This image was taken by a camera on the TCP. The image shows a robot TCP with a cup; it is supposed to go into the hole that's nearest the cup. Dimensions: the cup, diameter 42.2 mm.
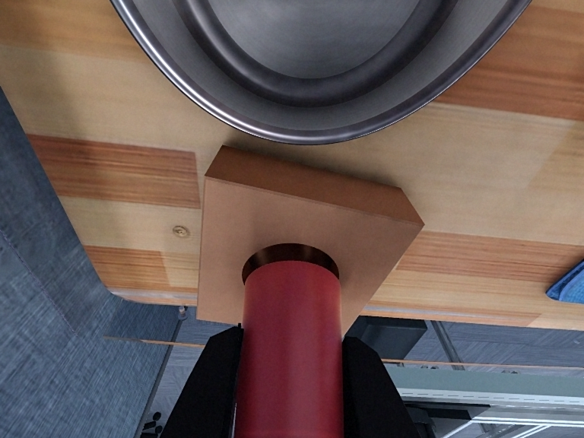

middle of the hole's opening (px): (290, 278)
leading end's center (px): (292, 289)
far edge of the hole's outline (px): (290, 307)
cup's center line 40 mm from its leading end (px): (289, 397)
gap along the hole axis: 3 mm
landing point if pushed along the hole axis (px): (292, 284)
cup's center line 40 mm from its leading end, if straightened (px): (292, 393)

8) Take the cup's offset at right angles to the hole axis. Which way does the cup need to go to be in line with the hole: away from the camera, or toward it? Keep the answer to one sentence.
It needs to go toward the camera.

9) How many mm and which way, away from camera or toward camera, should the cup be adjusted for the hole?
4 mm toward the camera.

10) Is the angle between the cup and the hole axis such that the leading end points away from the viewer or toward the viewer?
toward

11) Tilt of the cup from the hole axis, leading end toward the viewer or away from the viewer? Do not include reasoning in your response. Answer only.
toward

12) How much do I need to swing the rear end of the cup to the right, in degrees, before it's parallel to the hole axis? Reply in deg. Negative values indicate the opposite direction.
+1

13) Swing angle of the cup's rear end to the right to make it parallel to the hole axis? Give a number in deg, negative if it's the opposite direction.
+1
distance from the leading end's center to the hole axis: 4 mm
